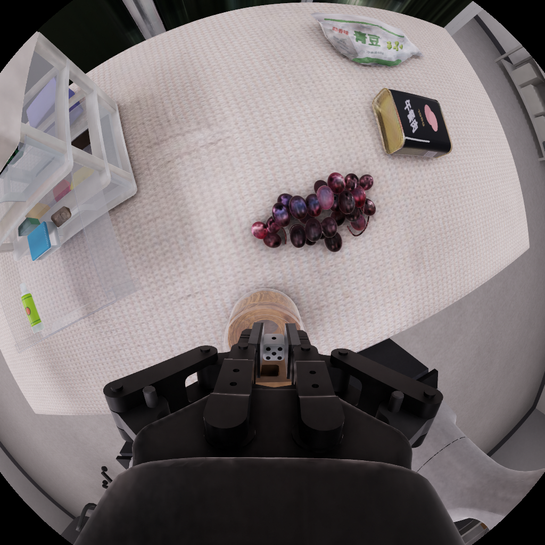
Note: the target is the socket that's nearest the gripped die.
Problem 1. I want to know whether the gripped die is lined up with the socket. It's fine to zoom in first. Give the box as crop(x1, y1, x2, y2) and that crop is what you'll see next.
crop(220, 320, 320, 420)
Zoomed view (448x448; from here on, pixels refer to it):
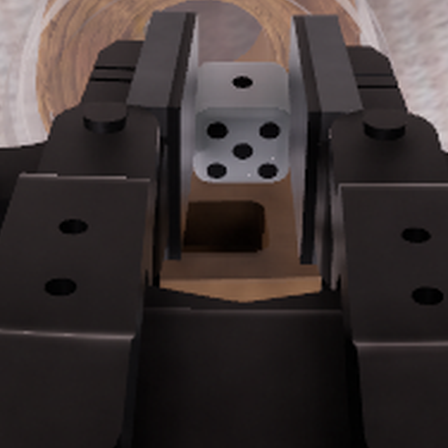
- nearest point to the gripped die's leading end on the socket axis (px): x=218, y=171
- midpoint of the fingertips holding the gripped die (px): x=243, y=90
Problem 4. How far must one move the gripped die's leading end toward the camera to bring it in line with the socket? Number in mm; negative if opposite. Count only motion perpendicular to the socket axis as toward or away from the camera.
4.4
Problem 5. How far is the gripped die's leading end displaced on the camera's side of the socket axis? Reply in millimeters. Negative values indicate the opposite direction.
-4.4
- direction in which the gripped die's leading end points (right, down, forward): [-0.02, 0.95, 0.31]
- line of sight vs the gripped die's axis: 51.5°
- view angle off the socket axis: 58.0°
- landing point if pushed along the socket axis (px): x=239, y=212
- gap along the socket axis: 10.2 mm
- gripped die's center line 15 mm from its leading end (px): x=242, y=83
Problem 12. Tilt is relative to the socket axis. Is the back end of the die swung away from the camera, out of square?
No
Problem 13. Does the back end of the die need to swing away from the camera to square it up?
Yes
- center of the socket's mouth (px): x=217, y=225
